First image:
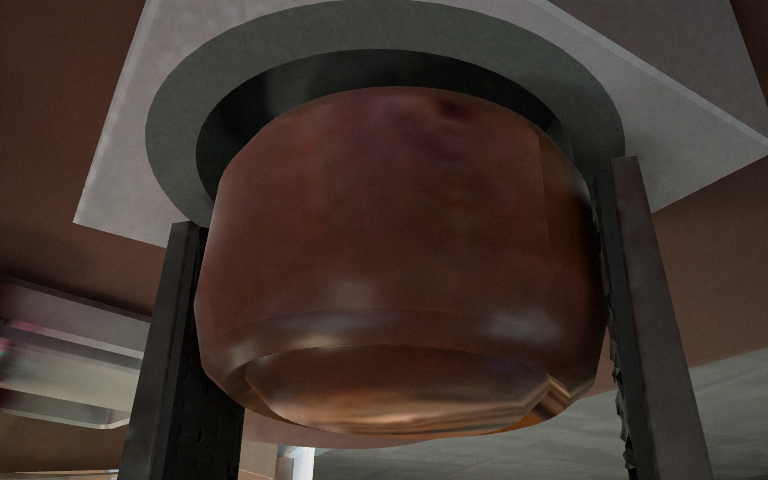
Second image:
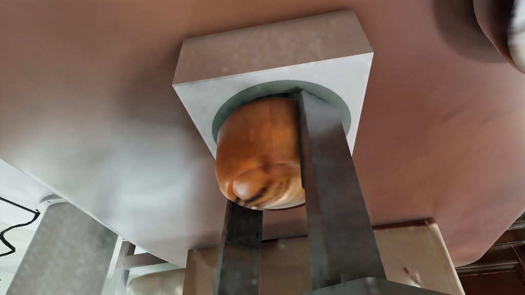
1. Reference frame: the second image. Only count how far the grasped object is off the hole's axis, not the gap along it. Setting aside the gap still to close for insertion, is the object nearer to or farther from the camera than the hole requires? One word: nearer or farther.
nearer

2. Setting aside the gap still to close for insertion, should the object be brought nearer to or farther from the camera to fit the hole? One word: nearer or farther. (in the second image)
farther

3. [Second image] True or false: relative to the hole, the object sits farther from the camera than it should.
False

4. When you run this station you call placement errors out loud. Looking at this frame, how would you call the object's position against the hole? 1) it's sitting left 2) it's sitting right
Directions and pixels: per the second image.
1
